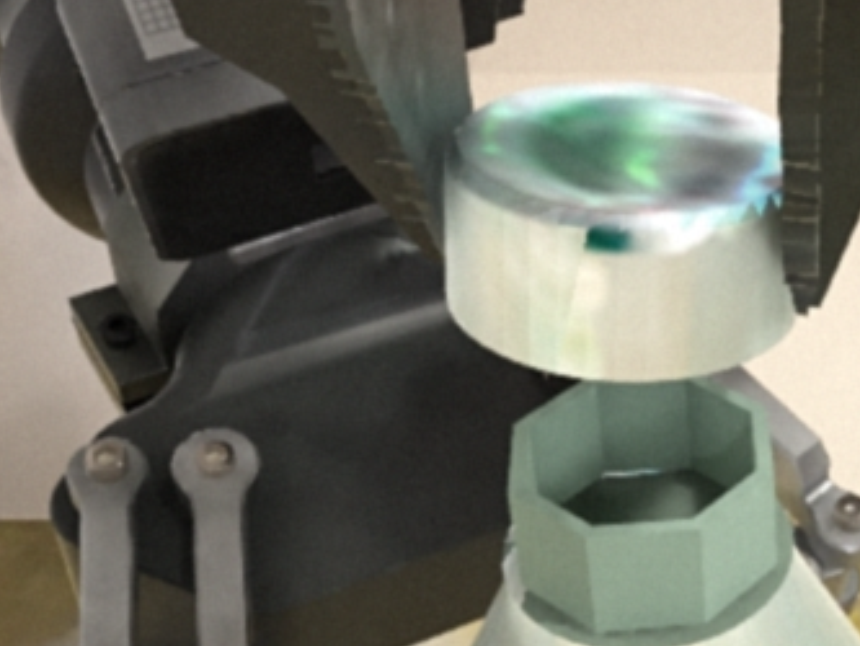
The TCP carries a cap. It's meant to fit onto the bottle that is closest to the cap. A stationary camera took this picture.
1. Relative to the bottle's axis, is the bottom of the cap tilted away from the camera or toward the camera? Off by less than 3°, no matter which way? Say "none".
Toward
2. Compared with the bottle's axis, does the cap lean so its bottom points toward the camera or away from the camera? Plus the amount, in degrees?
Toward, 6°
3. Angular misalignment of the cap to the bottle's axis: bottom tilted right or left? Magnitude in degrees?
Left, 6°
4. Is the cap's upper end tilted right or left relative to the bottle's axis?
Right
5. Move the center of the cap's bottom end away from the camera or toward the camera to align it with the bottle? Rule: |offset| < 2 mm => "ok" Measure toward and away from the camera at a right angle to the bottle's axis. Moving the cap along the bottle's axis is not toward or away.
ok
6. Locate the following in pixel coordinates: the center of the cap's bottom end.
(625, 298)
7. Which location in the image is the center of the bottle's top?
(641, 447)
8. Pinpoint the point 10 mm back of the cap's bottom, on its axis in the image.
(629, 192)
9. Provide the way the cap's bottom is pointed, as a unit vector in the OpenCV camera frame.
[-0.10, 0.89, 0.45]
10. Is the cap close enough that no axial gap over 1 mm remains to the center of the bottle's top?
No
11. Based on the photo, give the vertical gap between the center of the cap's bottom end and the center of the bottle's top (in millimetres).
16.0 mm
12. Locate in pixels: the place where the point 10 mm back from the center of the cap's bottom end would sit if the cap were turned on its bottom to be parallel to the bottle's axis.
(617, 198)
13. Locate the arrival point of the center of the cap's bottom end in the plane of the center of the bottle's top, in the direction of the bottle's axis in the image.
(637, 443)
